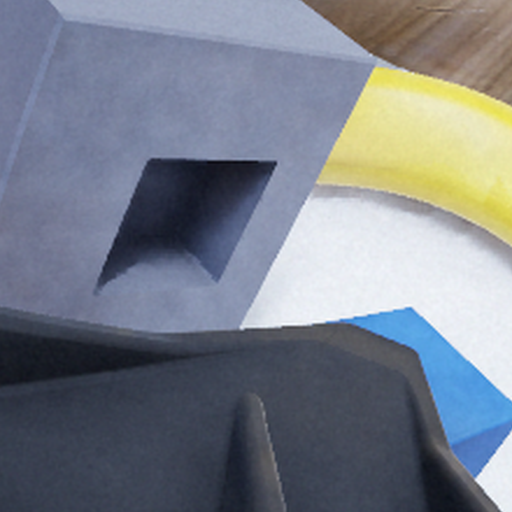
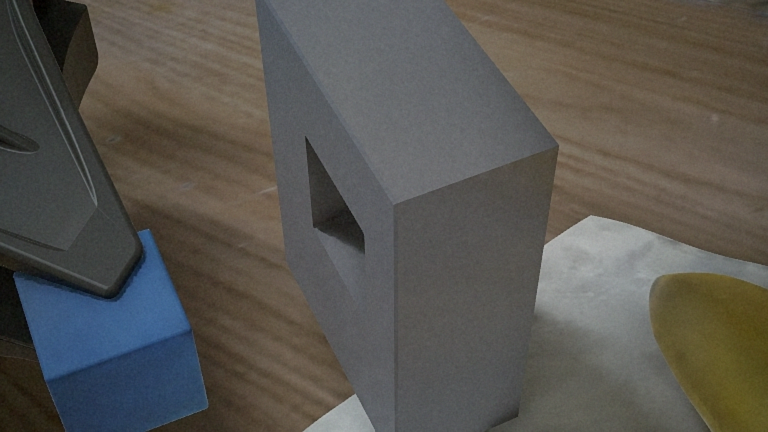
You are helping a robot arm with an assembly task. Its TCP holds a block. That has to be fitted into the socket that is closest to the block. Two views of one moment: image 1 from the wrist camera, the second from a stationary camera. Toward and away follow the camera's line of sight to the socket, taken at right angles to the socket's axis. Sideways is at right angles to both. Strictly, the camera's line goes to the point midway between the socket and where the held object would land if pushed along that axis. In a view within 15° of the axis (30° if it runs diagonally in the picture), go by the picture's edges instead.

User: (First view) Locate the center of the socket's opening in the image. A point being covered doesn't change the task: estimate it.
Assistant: (185, 228)
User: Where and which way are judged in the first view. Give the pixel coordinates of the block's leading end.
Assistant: (322, 376)
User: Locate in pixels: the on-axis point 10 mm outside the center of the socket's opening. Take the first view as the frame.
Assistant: (218, 266)
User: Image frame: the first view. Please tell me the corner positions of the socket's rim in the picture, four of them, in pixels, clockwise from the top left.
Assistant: (148, 158), (278, 161), (217, 285), (90, 296)
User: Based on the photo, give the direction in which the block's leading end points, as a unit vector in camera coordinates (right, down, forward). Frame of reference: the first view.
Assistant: [-0.60, -0.51, 0.62]
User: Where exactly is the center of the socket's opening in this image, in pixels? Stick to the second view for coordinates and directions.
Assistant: (336, 230)
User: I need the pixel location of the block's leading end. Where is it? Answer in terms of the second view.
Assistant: (180, 318)
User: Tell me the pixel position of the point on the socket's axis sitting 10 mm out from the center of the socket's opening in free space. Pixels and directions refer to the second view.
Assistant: (289, 247)
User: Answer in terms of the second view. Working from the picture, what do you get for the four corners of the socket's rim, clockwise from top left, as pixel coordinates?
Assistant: (304, 134), (364, 234), (367, 324), (313, 227)
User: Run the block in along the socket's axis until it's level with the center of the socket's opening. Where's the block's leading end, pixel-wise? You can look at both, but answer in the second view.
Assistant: (347, 257)
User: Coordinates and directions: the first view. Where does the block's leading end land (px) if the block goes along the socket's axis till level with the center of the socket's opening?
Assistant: (202, 240)
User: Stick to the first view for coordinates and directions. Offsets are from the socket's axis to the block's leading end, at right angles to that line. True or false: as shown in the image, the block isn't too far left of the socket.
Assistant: True
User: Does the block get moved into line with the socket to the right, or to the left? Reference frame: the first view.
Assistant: left
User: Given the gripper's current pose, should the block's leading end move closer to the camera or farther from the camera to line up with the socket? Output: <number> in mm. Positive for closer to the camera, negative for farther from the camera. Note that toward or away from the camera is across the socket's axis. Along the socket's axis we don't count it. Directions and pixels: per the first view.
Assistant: 6
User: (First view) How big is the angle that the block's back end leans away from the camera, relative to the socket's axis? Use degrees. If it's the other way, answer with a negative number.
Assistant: -1
